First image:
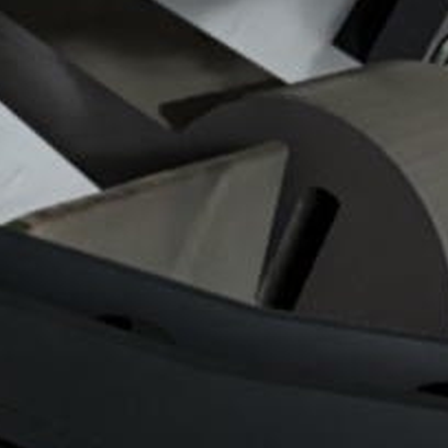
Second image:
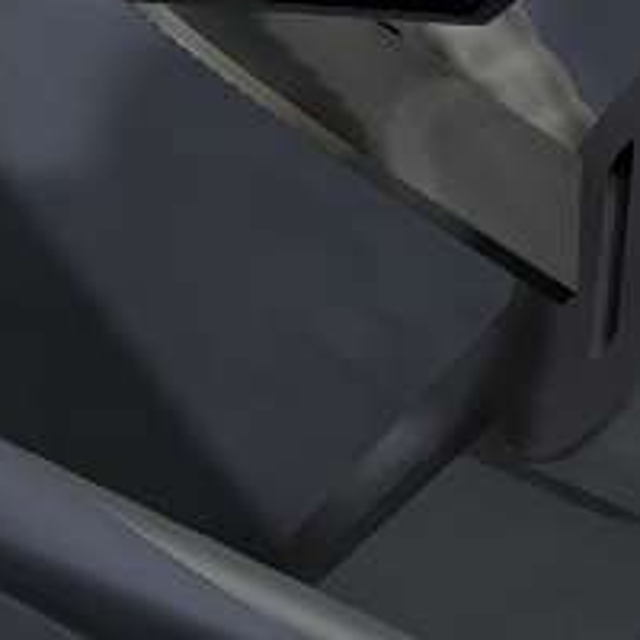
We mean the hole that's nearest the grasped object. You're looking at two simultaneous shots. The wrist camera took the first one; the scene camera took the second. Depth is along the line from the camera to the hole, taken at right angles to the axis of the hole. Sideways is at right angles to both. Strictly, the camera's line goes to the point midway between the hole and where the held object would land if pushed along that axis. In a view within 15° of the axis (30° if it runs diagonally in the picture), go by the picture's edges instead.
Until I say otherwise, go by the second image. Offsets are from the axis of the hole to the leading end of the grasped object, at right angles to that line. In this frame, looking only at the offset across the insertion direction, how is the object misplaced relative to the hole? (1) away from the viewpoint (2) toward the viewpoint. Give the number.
1

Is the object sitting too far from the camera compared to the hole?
Yes

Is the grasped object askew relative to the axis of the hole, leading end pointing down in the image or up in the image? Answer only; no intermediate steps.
down

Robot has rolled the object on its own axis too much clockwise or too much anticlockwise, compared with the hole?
anticlockwise

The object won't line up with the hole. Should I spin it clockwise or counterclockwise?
Spin it 13.0° clockwise.
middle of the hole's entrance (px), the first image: (284, 281)
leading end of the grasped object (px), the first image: (261, 236)
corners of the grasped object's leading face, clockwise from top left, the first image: (272, 138), (290, 145), (251, 333), (233, 325)
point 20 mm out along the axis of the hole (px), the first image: (164, 330)
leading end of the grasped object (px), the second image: (577, 233)
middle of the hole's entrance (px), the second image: (612, 248)
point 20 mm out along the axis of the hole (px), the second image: (405, 150)
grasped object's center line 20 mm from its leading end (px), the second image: (380, 121)
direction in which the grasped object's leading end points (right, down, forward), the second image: [0.80, 0.47, 0.38]
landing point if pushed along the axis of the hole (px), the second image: (592, 240)
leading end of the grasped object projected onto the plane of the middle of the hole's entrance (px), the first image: (270, 233)

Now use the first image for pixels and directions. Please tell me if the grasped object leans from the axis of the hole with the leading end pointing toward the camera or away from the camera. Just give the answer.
away
